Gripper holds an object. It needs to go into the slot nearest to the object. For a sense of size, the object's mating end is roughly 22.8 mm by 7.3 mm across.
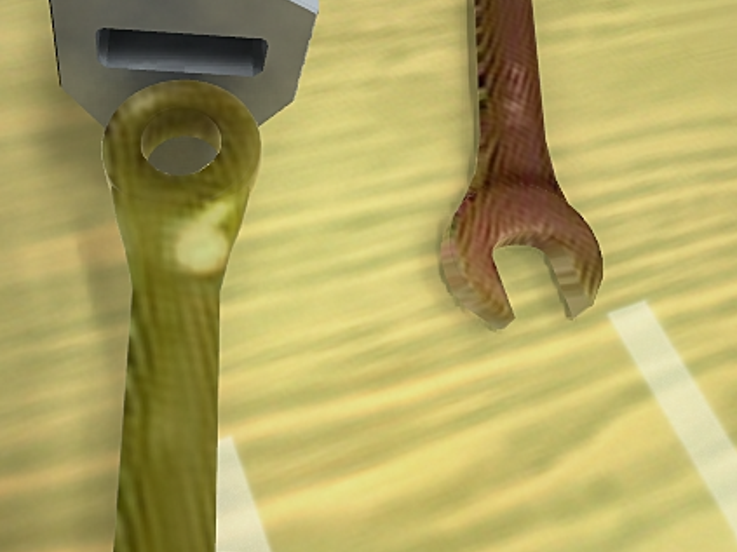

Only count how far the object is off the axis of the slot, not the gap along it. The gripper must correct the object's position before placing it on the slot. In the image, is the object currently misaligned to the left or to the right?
To the right
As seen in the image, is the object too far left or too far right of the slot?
Too far right
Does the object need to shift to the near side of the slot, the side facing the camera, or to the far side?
near
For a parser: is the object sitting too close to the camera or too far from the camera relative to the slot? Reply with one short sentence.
It is too far from the camera.
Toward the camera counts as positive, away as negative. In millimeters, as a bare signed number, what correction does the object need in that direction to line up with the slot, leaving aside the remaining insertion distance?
8.5
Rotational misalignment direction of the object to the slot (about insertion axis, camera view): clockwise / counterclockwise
counterclockwise
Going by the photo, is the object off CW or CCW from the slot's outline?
It's off 6° CCW.
